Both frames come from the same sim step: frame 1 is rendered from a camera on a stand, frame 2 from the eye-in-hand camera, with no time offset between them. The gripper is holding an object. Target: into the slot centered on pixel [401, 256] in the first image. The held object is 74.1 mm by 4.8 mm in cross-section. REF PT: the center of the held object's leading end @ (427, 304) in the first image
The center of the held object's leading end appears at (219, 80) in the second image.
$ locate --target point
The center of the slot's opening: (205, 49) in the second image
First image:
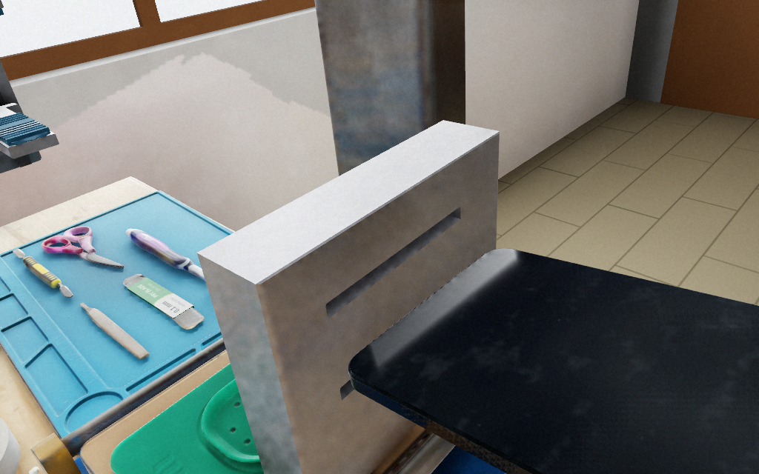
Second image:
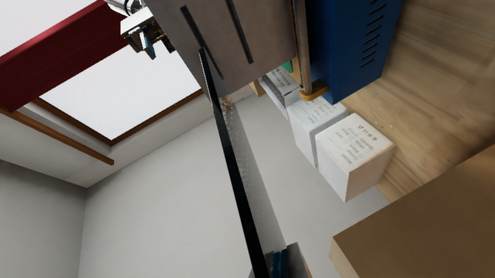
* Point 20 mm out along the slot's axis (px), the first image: (448, 274)
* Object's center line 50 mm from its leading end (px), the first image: (586, 360)
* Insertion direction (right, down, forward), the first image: [-0.76, -0.28, 0.59]
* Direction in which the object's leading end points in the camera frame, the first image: [-0.71, -0.19, 0.68]
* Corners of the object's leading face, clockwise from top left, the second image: (198, 49), (204, 46), (234, 104), (230, 106)
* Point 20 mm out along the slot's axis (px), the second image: (210, 57)
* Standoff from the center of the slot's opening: 27 mm
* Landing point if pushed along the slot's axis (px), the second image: (212, 68)
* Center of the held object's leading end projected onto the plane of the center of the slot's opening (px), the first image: (362, 275)
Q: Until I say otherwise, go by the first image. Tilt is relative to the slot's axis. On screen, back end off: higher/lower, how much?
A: Higher, 4°
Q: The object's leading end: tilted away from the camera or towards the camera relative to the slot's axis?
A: Away
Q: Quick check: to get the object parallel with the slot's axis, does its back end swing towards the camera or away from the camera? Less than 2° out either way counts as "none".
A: Away
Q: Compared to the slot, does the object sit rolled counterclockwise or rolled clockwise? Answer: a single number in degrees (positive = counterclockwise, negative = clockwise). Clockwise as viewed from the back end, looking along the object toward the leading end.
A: 0
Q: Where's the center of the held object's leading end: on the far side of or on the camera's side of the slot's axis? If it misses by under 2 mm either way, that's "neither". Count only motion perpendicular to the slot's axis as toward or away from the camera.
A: Camera's side
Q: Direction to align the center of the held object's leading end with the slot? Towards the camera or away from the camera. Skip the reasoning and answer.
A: Away
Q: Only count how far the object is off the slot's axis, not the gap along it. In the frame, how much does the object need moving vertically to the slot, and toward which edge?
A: 11 mm, toward the top edge
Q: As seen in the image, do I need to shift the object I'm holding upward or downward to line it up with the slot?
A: upward
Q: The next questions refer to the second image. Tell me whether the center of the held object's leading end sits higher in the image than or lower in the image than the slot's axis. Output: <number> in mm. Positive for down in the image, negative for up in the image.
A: +20
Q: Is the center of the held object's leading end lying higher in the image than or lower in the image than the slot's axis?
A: Lower
